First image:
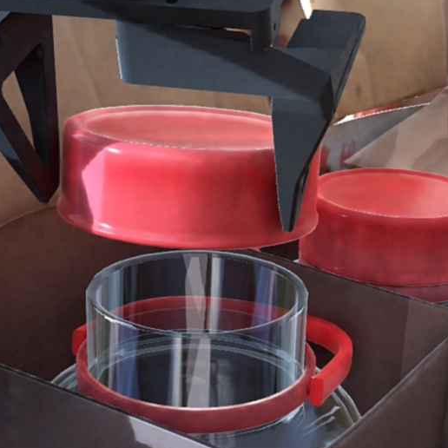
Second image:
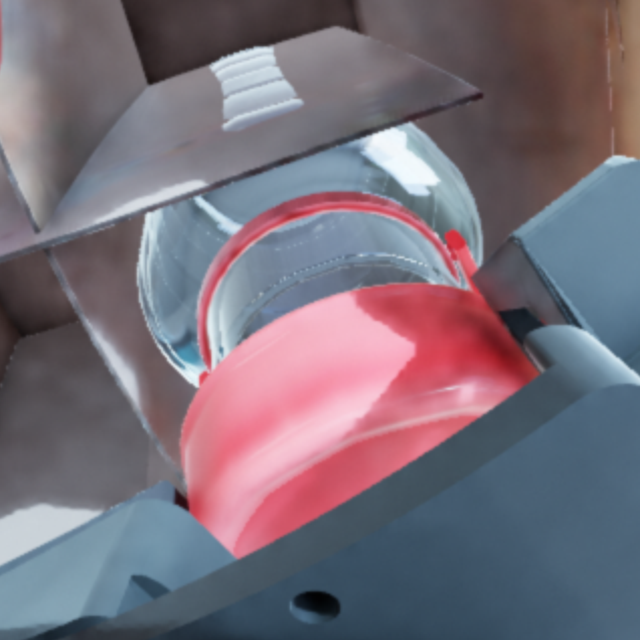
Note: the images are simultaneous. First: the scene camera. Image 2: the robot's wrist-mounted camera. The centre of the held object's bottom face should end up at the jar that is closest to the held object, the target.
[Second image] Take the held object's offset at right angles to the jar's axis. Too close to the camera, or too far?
Too close.
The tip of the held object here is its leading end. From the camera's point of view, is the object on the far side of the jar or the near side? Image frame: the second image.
The near side
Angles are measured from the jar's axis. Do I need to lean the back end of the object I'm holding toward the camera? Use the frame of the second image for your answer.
Yes.
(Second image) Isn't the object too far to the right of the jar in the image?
No
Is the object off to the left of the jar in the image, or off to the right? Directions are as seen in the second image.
It's off to the left.
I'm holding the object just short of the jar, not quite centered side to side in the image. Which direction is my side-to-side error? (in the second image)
Leftward.
